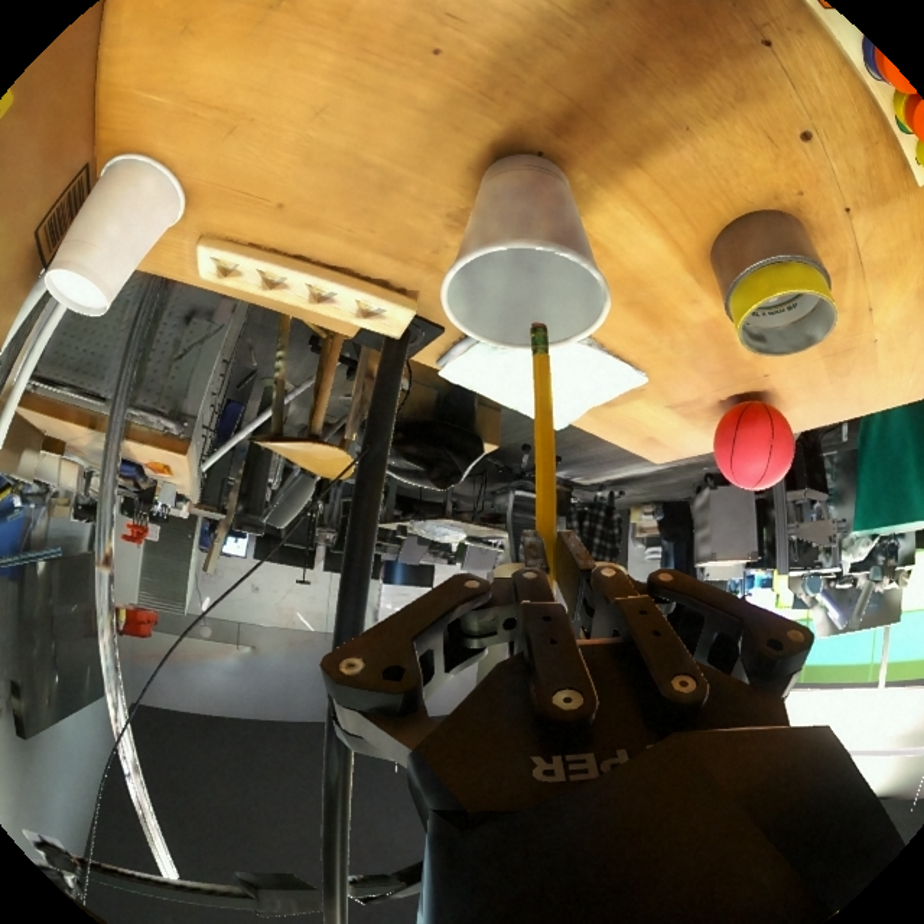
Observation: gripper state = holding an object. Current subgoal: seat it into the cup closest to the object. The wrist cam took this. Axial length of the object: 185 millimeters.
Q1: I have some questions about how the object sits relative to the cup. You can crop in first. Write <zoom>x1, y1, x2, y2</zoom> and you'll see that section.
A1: <zoom>340, 160, 710, 530</zoom>
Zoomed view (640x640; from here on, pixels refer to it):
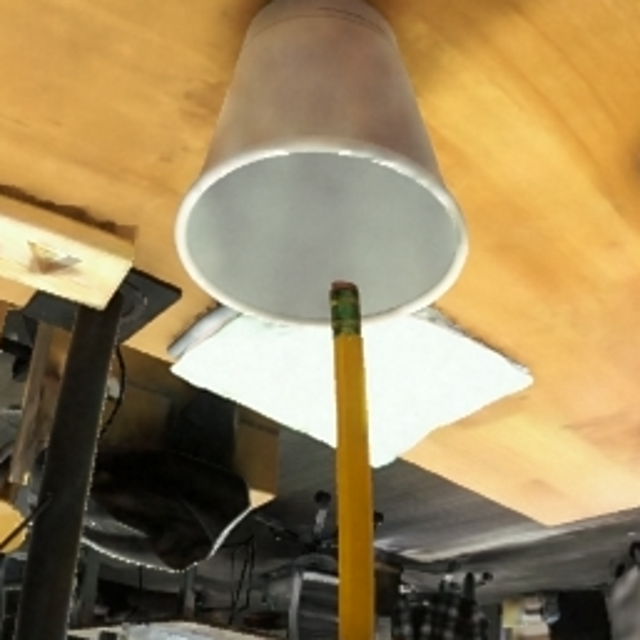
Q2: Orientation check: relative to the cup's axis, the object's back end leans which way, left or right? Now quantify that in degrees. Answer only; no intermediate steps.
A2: Right, 4°
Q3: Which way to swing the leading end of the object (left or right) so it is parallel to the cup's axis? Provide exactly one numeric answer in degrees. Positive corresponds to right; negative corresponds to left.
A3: 4
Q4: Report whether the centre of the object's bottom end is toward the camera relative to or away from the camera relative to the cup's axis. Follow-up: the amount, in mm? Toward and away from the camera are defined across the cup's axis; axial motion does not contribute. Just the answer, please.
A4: Toward, 4.3 mm
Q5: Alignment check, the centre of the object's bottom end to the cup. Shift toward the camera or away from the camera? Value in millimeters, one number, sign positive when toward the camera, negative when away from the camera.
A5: -4.3
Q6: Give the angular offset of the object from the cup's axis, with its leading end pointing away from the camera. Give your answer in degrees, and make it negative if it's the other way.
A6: -6
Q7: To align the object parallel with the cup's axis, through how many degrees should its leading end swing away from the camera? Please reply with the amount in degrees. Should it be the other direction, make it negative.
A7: 6
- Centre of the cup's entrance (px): (320, 252)
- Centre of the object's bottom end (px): (343, 282)
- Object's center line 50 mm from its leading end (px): (352, 449)
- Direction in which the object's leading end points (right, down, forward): [0.02, -0.98, 0.20]
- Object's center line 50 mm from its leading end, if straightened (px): (340, 442)
